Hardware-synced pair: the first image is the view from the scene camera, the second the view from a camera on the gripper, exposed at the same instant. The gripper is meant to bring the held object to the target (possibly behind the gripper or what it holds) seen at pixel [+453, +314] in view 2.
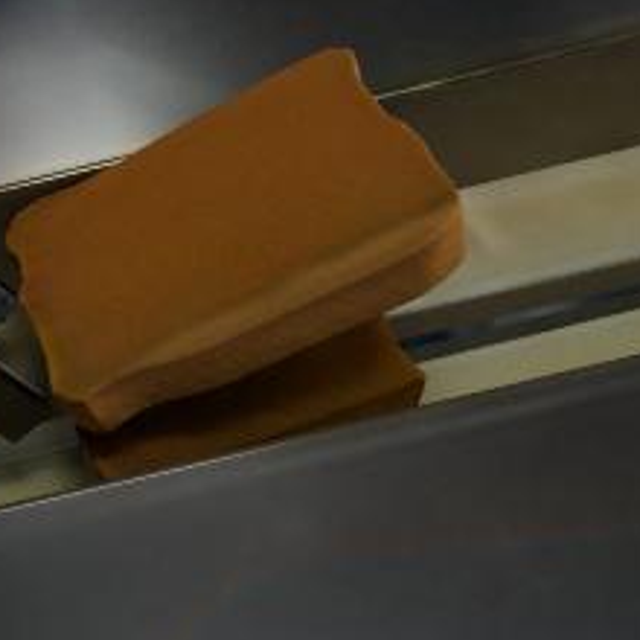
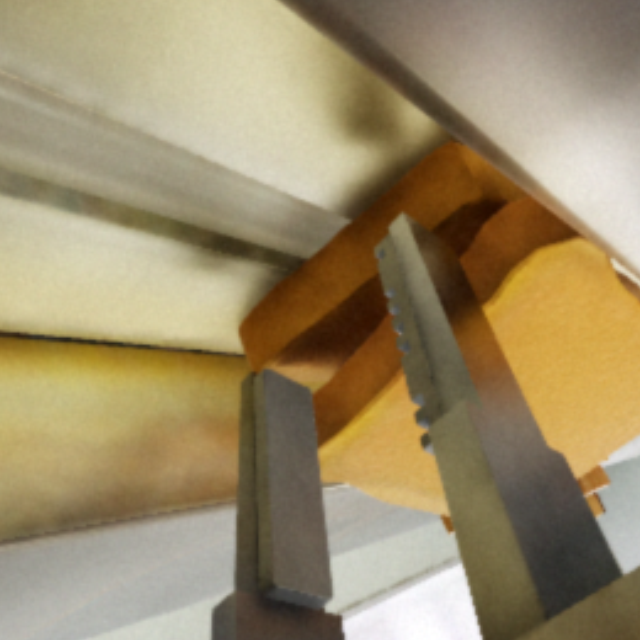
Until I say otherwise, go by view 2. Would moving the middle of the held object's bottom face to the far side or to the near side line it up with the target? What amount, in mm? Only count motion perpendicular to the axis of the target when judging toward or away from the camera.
0 mm
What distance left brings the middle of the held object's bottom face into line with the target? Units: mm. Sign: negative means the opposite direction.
4
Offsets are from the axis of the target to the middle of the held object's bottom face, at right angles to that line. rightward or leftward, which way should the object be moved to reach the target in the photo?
leftward
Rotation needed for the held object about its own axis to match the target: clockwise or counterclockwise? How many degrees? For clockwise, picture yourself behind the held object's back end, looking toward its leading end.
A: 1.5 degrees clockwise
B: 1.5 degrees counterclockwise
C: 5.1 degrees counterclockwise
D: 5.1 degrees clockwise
C
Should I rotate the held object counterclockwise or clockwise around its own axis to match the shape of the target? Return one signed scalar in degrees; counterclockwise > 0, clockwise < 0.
5.1
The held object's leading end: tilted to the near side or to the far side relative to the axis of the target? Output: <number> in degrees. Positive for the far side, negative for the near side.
18.3
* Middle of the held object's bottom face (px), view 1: [218, 260]
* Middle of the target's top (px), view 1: [219, 330]
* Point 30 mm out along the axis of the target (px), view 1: [218, 237]
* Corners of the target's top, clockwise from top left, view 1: [28, 286], [317, 198], [445, 382], [99, 492]
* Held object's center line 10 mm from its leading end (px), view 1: [203, 229]
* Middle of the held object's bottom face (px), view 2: [503, 377]
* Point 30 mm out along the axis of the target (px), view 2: [509, 423]
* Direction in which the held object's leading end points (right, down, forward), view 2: [-0.34, -0.76, 0.55]
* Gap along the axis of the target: 20 mm
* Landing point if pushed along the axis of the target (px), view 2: [466, 307]
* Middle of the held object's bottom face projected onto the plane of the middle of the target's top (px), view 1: [218, 319]
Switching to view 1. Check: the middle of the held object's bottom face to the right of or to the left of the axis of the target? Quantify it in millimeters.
0 mm
